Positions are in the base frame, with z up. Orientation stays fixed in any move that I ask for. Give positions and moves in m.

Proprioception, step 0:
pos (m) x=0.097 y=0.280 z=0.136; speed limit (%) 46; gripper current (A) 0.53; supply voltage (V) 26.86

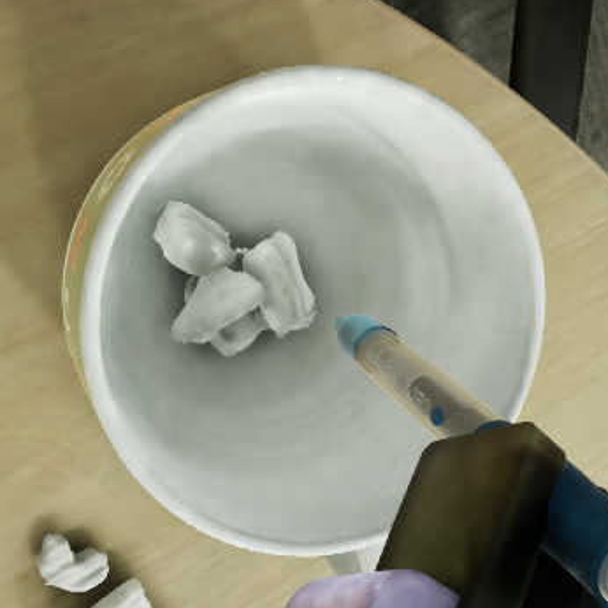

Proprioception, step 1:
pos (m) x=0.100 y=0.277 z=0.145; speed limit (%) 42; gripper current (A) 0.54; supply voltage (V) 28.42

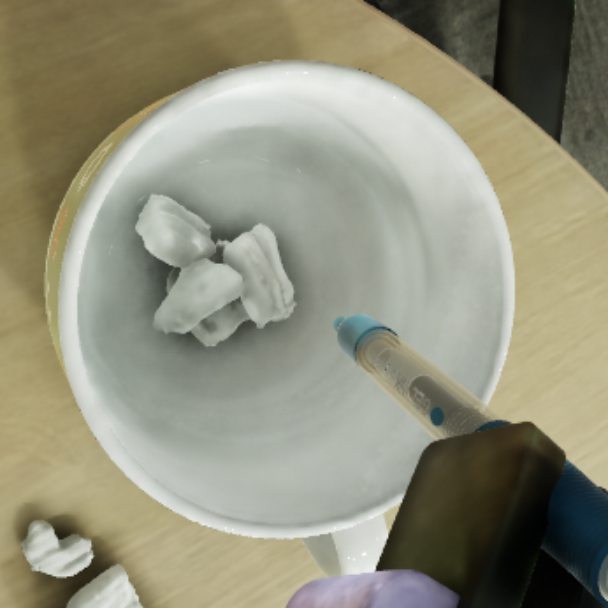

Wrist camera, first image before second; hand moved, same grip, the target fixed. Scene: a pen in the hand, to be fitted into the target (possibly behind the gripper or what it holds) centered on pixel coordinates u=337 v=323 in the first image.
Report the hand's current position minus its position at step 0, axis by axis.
x=0.003 y=-0.003 z=0.009

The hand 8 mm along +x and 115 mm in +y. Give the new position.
x=0.108 y=0.392 z=0.145

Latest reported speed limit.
42%
